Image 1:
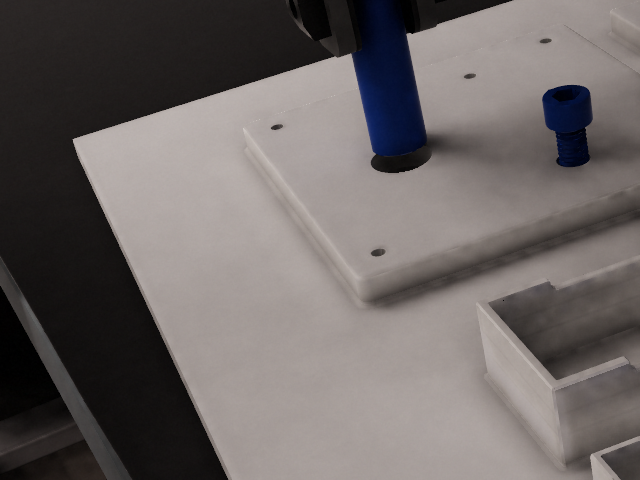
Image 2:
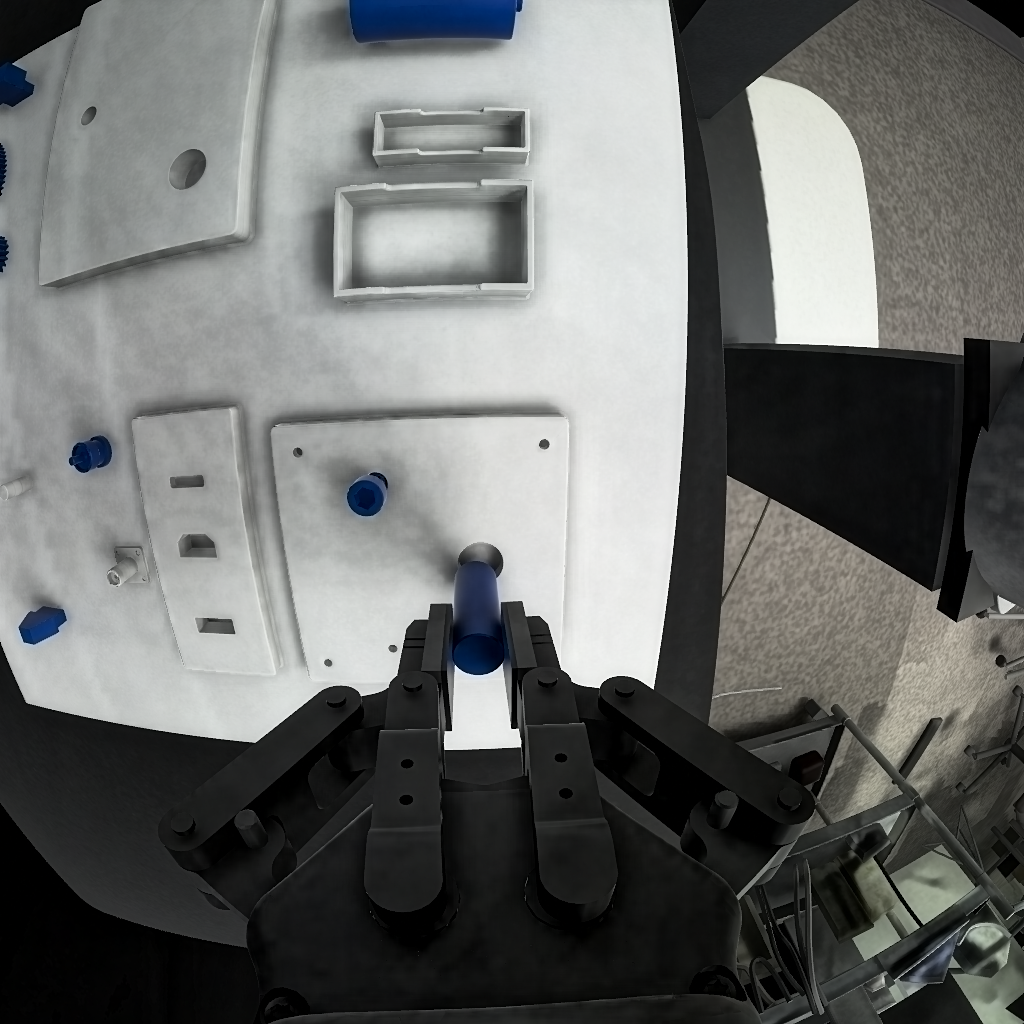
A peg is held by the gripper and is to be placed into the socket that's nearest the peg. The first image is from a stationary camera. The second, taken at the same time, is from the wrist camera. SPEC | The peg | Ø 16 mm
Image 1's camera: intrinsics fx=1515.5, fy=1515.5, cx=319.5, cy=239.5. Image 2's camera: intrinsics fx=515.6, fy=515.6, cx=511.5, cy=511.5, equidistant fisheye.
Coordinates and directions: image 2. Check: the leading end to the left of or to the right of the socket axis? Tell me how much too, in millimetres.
left, 2.2 mm
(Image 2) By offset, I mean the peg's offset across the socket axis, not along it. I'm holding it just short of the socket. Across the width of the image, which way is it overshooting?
To the left.
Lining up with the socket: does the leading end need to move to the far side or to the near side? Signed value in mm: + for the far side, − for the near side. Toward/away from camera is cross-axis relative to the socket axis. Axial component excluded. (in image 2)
-6.0
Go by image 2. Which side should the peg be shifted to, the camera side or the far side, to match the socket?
The camera side, 6.0 mm.
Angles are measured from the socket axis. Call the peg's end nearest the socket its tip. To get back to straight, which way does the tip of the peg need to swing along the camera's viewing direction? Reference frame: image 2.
Away from the camera
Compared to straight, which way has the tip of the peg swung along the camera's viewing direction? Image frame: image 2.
Toward the camera
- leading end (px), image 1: [400, 145]
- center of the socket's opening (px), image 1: [401, 157]
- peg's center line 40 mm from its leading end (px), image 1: [372, 13]
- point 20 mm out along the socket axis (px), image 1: [388, 93]
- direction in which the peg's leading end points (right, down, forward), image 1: [0.21, 0.88, 0.43]
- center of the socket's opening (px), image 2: [480, 563]
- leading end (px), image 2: [475, 579]
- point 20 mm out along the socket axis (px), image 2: [482, 586]
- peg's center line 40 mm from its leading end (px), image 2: [477, 638]
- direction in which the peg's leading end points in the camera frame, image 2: [-0.08, -0.36, 0.93]
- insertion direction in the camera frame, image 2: [-0.08, -0.30, 0.95]
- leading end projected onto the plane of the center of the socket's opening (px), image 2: [475, 578]
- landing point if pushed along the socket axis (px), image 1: [400, 147]
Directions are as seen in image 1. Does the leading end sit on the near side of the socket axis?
no
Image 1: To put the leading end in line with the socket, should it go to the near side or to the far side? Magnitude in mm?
near side, 6.4 mm
